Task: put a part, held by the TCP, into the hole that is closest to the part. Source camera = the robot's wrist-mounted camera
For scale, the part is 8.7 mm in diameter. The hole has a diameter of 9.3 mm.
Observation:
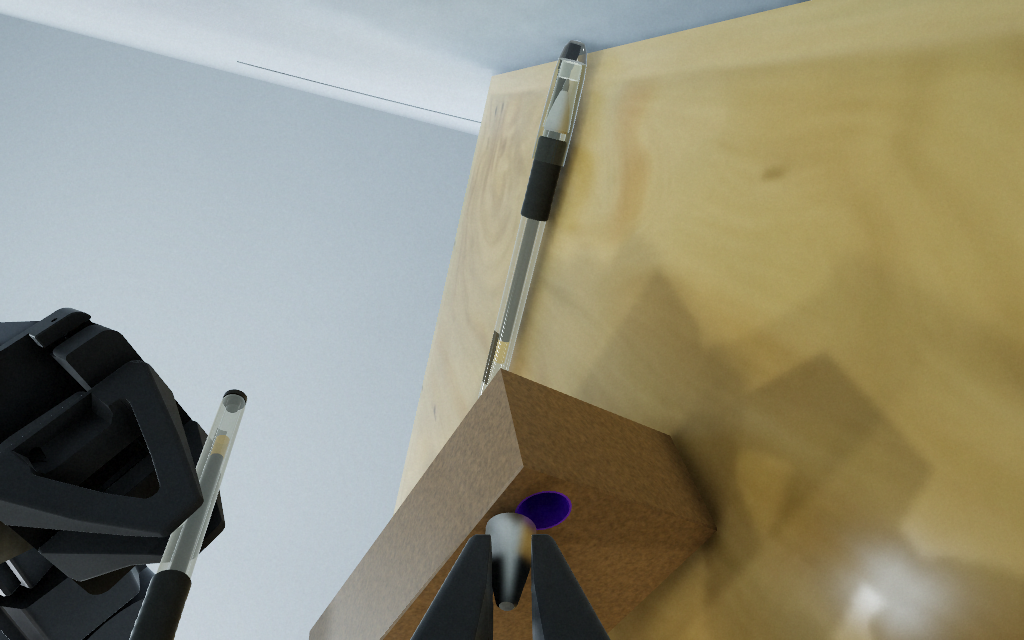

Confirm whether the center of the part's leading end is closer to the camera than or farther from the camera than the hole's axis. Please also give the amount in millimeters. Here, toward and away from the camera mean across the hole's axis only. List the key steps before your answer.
Leading end at [511, 529], hole at [543, 510]
Gap along the axis ≈ 1.7 mm
Pushed straight in, it lands at [509, 521]
Its miss has a component of 2.6 px farther from the camera
Scale that way ≈ 3.68 px/mm
Offset = 2.6 / 3.68 = 0.7 mm
Answer: 0.7 mm farther

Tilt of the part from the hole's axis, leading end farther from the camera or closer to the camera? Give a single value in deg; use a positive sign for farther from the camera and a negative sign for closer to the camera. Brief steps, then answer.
If it were straight, the part would be seen about 53° from end-on
It's seen about 51° from end-on
Its tail end leans 53 - 51 = 2° closer to the camera, so its leading end points farther from the camera
Answer: 2

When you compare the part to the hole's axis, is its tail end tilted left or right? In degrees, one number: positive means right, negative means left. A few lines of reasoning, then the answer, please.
Leading end at [511, 529]
10 mm back along its center line: [508, 580]
If it were straight, that would be at [520, 580]
The difference has a component of 12.4 px left
At about 6.25 px/mm, that's 12.4 / 6.25 = 2.0 mm
Its tail end leans asin(2.0 / 10) = 12° that way, so its leading end points right
Answer: -12

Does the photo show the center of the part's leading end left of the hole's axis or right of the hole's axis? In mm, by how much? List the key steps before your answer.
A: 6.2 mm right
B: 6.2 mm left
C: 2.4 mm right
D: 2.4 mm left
Leading end at [511, 529], hole at [543, 510]
Gap along the axis ≈ 1.7 mm
Pushed straight in, it lands at [509, 521]
Its miss has a component of 35.4 px left
Scale that way ≈ 5.71 px/mm
Offset = 35.4 / 5.71 = 6.2 mm
Answer: B
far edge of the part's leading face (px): [514, 546]
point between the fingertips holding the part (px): [511, 563]
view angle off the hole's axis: 52°
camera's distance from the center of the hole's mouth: 11.9 cm
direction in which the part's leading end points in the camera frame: [0.05, -0.55, 0.83]
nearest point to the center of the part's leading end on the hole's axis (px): [545, 518]
